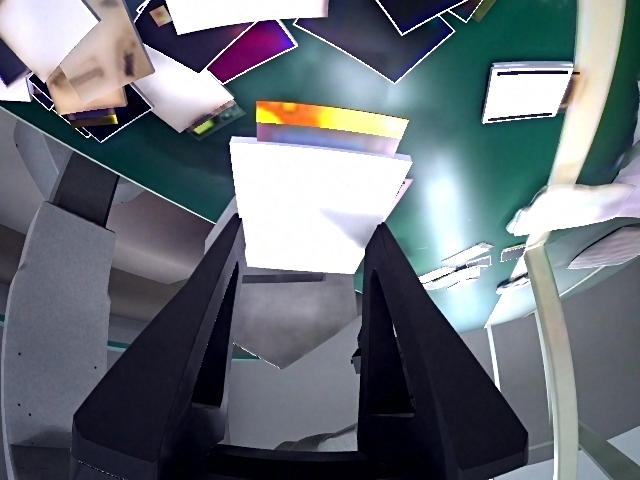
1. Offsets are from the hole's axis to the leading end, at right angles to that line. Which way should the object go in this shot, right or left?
It should go left.
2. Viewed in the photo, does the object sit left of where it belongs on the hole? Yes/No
No
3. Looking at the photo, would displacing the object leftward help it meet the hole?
Yes
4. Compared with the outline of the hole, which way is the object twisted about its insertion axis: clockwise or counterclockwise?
It's twisted clockwise.
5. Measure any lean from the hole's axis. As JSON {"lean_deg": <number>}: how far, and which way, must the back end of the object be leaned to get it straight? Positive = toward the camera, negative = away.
{"lean_deg": 7}
